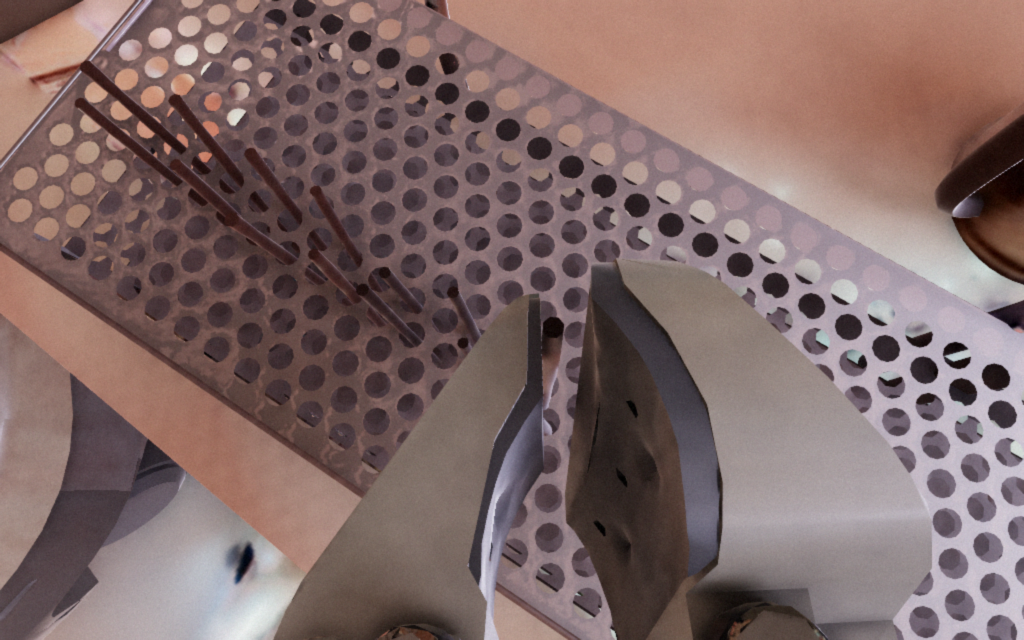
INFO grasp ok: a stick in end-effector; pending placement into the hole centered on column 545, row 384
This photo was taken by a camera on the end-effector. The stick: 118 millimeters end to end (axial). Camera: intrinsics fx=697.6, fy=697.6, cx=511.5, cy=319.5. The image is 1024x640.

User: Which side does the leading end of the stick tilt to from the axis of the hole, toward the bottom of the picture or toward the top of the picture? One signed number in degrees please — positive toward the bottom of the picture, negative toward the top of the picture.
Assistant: -2

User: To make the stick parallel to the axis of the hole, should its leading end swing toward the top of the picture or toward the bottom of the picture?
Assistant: Down

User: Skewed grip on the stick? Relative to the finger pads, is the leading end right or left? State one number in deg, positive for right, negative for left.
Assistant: 0

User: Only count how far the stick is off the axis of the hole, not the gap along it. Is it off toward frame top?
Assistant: No

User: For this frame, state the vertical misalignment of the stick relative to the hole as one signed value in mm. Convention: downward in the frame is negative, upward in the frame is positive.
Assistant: -6 mm
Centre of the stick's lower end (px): (543, 404)
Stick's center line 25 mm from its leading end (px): (544, 396)
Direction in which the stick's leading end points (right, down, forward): [0.03, 0.20, 0.98]
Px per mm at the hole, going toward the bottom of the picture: 3.4
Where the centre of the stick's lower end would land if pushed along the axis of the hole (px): (543, 406)
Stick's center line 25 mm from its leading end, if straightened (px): (543, 394)
